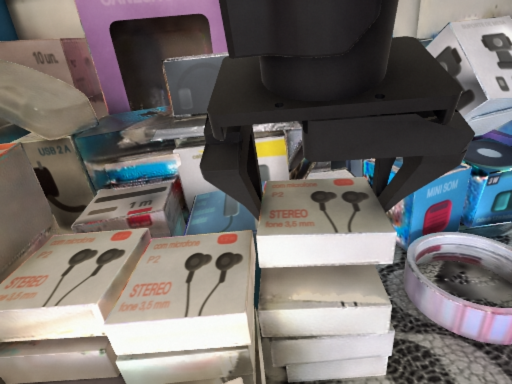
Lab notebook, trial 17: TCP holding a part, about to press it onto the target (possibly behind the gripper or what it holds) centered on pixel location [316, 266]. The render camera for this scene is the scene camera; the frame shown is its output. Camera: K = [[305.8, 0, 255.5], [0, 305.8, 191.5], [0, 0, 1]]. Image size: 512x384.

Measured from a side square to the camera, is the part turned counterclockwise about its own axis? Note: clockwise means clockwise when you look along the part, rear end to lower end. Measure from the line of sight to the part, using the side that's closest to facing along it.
Yes
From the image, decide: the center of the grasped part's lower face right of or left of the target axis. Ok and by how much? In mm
Right, 2.5 mm
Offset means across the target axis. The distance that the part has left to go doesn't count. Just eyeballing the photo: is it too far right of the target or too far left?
It's too far right.
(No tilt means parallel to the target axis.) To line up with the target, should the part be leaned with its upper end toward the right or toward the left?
Its upper end should be leaned toward the left.
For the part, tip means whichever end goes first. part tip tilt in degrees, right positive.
-2
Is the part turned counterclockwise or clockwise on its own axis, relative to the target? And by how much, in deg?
Clockwise, 1°
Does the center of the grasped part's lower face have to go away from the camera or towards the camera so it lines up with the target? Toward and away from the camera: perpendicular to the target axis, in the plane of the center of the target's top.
Towards
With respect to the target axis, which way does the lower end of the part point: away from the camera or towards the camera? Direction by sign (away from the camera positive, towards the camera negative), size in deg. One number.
0
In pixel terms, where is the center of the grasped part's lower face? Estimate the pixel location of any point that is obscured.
[318, 231]
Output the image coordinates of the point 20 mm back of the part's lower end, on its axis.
[318, 206]
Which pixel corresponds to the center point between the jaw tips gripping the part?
[317, 213]
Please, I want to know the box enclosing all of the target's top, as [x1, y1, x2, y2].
[257, 231, 393, 311]
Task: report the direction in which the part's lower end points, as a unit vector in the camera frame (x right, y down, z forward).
[0.09, 0.89, 0.44]
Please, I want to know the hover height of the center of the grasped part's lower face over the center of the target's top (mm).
17.7 mm
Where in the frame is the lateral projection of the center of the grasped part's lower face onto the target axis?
[315, 244]
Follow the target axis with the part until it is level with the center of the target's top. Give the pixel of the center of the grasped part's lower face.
[319, 251]
